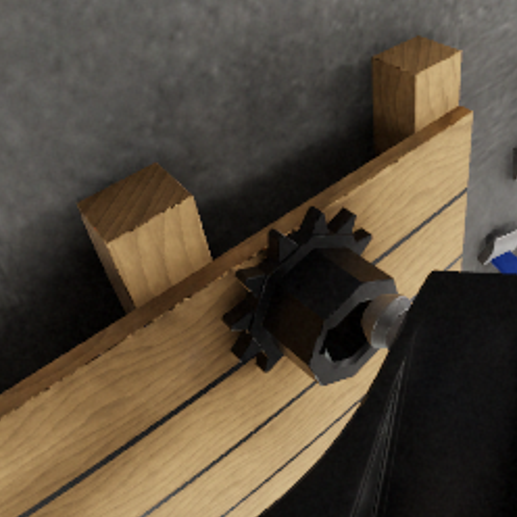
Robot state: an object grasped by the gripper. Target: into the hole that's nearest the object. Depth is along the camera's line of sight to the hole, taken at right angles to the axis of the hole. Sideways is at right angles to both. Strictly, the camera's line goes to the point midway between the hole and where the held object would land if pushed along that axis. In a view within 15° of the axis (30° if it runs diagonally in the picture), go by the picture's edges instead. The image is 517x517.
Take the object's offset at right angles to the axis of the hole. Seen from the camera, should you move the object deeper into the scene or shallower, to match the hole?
Deeper
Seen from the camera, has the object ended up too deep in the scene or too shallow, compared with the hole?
Too shallow
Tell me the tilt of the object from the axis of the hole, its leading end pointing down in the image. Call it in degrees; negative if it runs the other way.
1
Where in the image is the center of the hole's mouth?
[354, 334]
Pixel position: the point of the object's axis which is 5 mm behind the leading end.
[389, 321]
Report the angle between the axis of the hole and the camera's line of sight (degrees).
63
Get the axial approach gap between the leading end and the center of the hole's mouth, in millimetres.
6.3
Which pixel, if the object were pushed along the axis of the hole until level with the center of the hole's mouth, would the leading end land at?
[358, 300]
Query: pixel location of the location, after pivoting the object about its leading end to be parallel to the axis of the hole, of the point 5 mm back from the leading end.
[388, 321]
